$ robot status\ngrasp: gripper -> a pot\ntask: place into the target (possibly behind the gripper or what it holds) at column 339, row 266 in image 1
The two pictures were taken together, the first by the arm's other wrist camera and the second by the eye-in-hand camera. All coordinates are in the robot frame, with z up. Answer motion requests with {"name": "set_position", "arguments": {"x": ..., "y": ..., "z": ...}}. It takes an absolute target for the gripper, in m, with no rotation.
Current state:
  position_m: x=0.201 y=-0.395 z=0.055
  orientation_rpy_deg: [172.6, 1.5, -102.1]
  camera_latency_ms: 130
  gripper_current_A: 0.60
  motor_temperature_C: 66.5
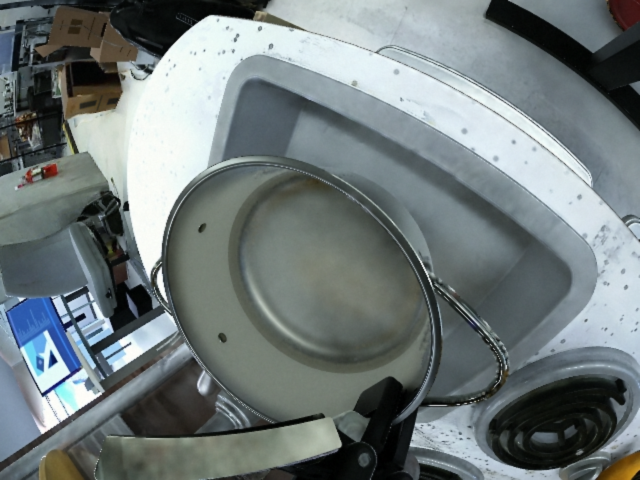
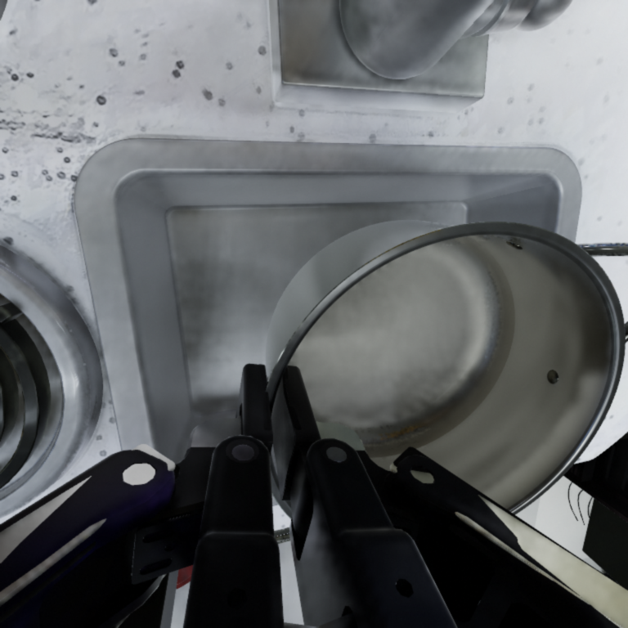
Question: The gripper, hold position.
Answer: {"name": "set_position", "arguments": {"x": 0.201, "y": -0.395, "z": 0.055}}
